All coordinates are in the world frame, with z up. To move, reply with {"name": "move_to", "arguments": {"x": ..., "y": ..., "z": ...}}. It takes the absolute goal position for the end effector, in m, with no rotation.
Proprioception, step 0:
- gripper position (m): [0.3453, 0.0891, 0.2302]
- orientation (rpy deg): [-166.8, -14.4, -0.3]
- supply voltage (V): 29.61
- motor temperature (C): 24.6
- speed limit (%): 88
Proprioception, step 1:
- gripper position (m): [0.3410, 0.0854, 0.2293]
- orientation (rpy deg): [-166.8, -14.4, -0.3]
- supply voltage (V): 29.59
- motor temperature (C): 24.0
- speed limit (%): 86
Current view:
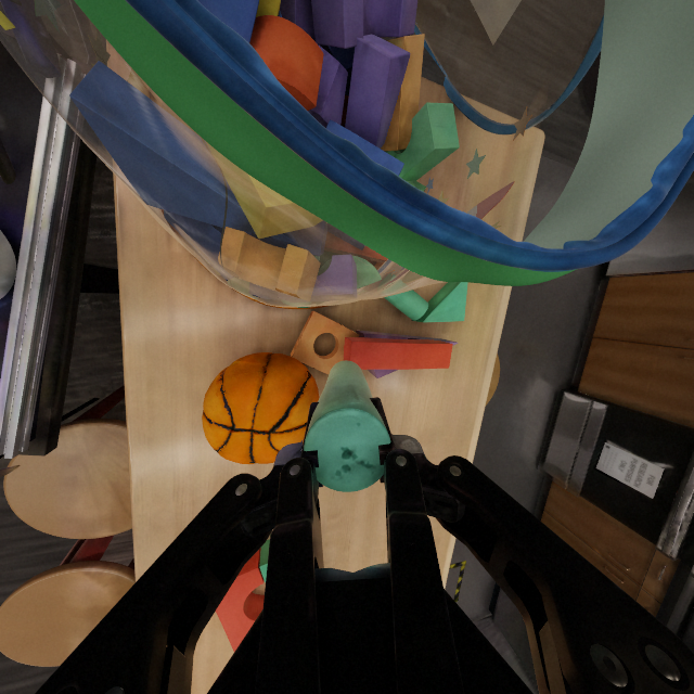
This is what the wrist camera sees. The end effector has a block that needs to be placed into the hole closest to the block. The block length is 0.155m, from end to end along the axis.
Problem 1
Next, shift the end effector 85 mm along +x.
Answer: {"name": "move_to", "arguments": {"x": 0.4260, "y": 0.0854, "z": 0.2293}}
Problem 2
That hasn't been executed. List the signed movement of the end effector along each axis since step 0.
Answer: [-0.0043, -0.0037, -0.0009]
